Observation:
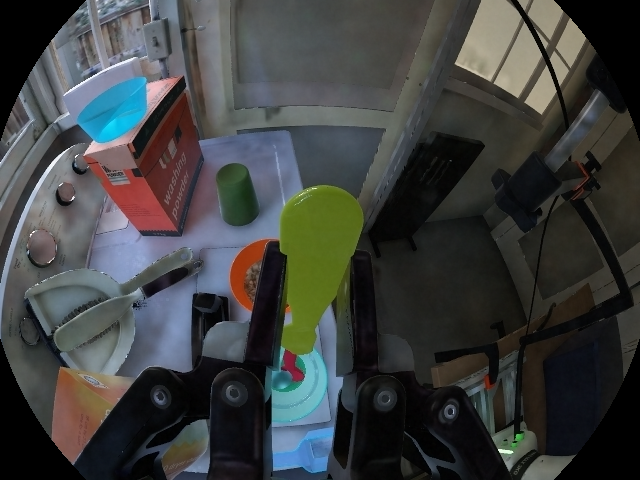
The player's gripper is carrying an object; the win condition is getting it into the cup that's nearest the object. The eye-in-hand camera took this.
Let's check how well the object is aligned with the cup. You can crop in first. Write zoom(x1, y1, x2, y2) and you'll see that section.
zoom(210, 240, 450, 480)
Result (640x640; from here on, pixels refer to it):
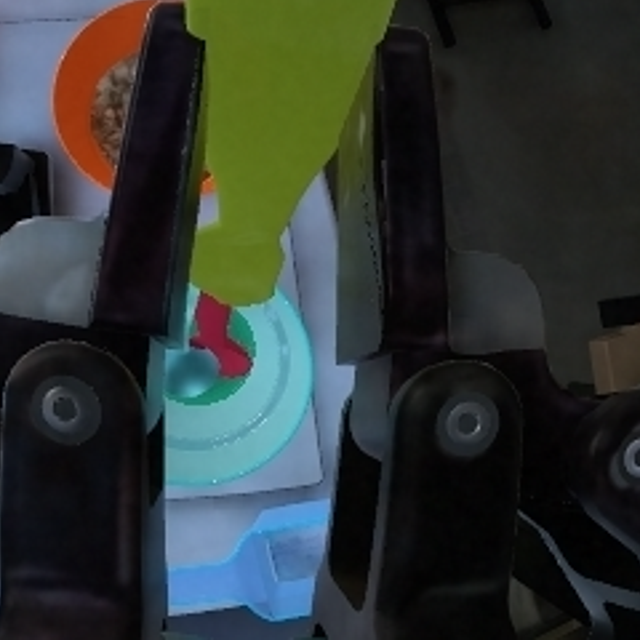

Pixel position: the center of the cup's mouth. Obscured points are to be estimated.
[186, 369]

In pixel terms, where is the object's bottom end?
[238, 305]

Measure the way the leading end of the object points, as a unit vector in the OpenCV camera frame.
[-0.13, 0.64, 0.76]

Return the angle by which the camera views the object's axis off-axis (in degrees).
12

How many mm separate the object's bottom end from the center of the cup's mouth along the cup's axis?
Can't tell exactly when looking along the axis: about 0 to 13 mm. A side view would help.

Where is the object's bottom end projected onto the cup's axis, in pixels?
[185, 370]

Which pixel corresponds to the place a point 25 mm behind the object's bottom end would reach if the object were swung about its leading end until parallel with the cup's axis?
[242, 303]

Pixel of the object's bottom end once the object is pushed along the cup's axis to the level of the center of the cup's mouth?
[238, 305]

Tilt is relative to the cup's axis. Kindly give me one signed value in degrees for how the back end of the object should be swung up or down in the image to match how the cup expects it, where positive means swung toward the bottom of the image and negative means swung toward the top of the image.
+10°

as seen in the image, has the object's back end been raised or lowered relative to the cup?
it's been raised.

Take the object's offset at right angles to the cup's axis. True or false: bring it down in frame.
True

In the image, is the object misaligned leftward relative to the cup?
No

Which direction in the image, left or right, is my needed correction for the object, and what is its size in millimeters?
Left, 17.0 mm
